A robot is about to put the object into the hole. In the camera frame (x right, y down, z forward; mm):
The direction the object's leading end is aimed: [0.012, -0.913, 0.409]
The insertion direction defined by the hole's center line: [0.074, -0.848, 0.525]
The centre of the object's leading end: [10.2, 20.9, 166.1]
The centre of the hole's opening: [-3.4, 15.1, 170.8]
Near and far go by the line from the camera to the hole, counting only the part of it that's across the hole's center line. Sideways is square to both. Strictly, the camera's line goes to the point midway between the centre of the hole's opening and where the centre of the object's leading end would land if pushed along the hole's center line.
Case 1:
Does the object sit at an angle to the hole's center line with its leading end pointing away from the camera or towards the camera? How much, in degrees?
8° towards
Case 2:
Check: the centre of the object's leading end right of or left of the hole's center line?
right
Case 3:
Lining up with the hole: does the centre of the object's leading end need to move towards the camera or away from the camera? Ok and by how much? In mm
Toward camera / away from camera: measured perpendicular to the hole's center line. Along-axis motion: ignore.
1.2 mm away
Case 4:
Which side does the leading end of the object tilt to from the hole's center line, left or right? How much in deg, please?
4° left
